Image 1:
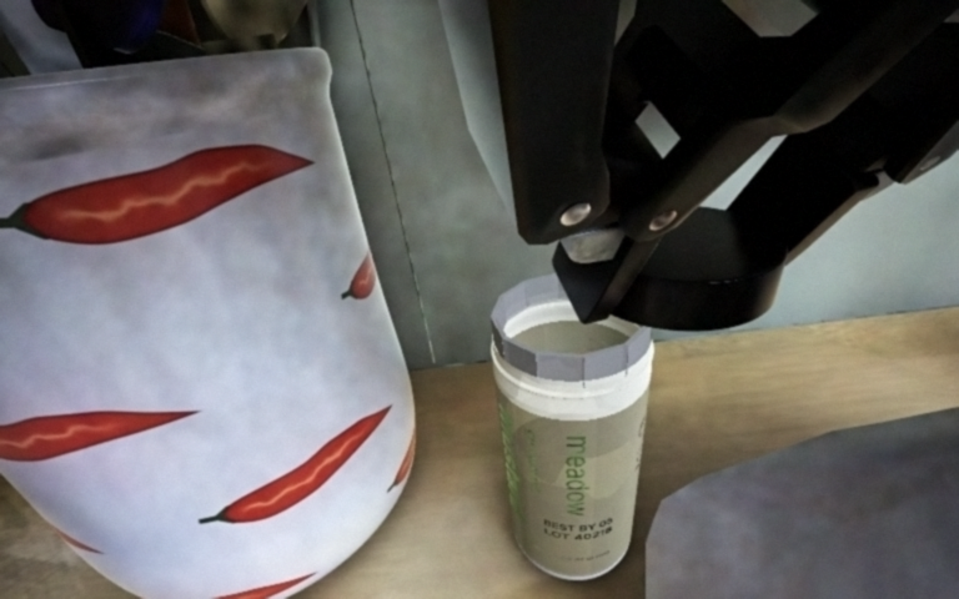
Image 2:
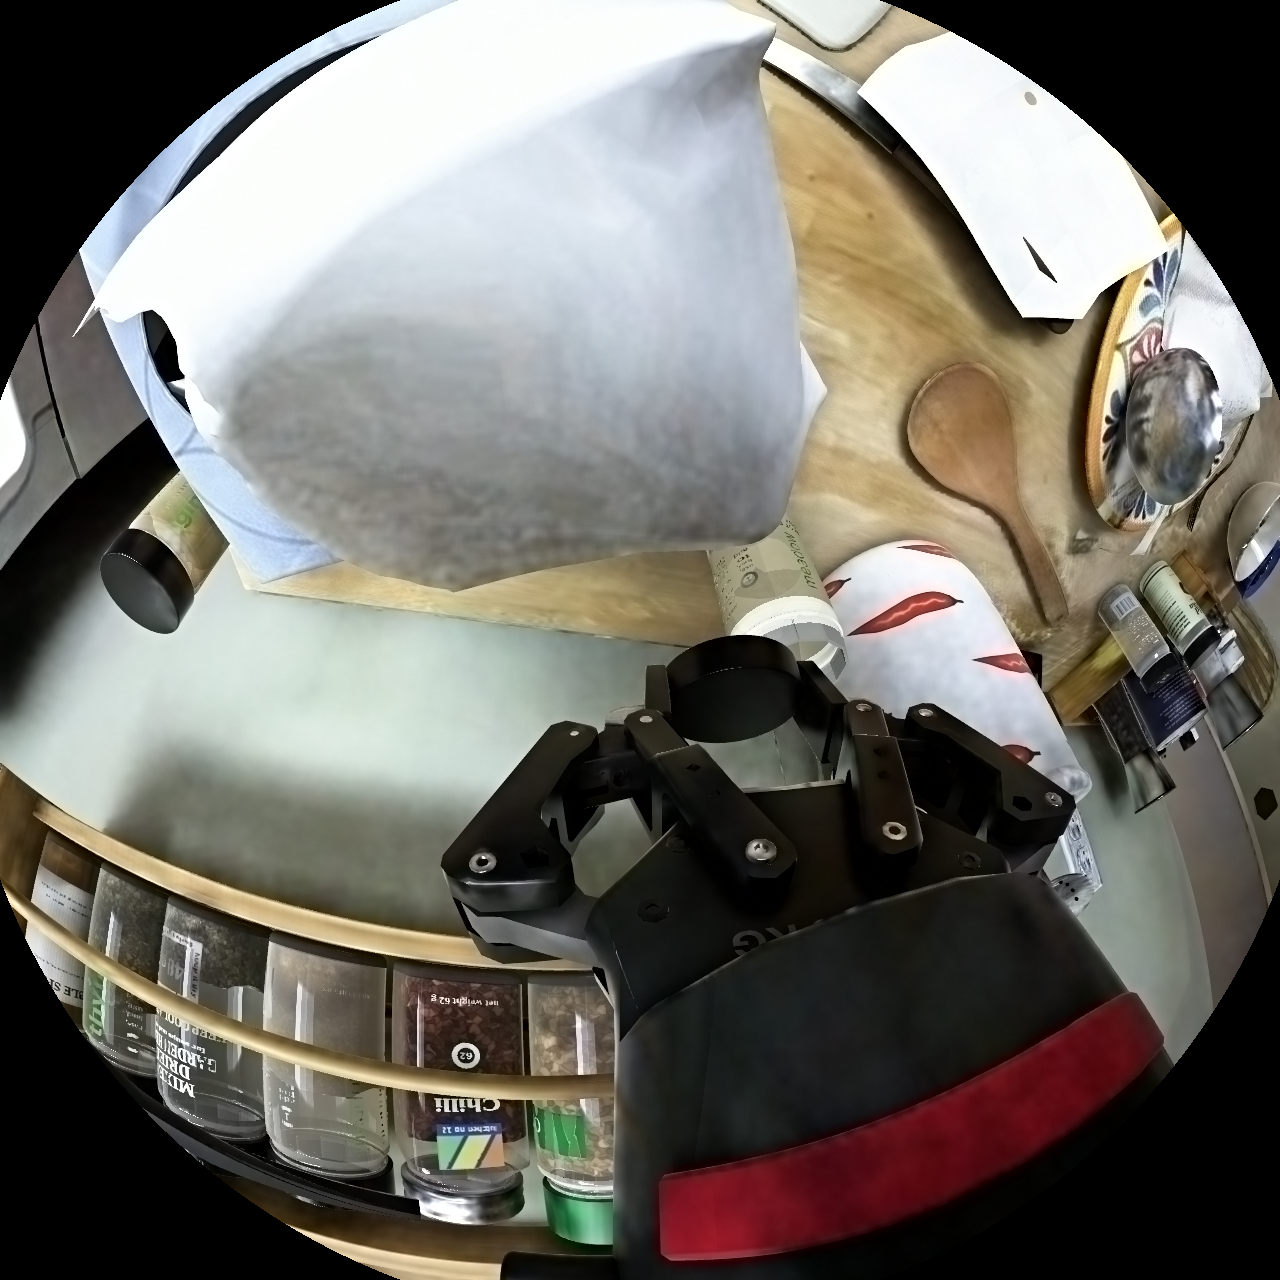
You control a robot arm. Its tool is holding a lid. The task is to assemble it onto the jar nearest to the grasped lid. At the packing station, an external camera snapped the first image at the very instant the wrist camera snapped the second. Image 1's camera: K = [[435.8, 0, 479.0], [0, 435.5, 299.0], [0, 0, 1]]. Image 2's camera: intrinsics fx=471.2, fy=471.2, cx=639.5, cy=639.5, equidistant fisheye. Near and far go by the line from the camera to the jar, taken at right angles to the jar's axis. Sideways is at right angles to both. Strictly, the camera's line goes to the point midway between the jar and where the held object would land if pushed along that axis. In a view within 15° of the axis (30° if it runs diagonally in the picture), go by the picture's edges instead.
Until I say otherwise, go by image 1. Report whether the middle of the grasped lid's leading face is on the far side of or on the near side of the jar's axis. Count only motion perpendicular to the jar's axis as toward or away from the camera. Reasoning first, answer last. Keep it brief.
Image 1: leading end at [670, 279], jar at [568, 308]
Image 2: leading end at [729, 679], jar at [796, 674]
Let g be the gap along the axis, d the offset away from image 1's camera, and s the offset to the right in image 1
s ≈ 26.9 mm
In image 1 it looks 7.7 mm out along the axis: 0.84 g + 0.53 d - 0.07 s = 7.7
In image 2 it looks -23.8 mm across the axis (right is positive): -0.85 d - 0.53 s = -23.8
Solving: g = 4.3 mm, d = 11.2 mm
Final answer: far side
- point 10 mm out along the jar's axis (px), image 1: [568, 277]
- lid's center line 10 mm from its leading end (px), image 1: [674, 247]
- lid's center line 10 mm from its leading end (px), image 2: [733, 702]
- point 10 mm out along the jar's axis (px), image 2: [802, 696]
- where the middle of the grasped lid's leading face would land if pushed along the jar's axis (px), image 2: [727, 670]
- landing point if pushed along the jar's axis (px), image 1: [668, 292]
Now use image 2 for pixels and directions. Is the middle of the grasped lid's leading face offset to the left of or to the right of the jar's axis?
left
